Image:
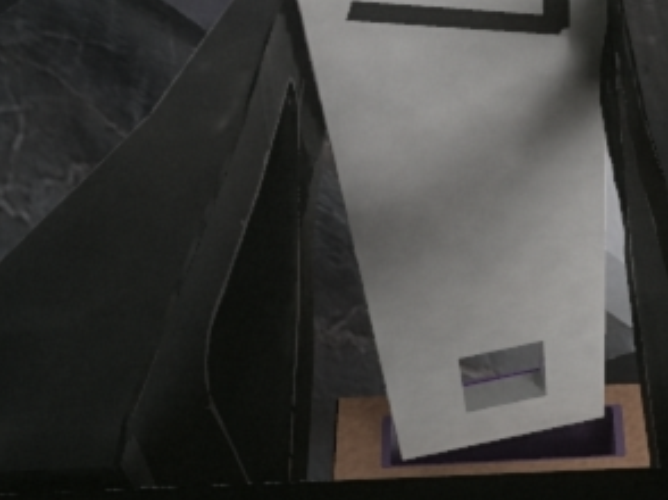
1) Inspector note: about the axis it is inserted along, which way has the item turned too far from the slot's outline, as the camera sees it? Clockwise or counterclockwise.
counterclockwise

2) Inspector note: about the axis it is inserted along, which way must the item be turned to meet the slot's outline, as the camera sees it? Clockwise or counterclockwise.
clockwise

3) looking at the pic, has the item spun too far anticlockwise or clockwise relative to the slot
anticlockwise
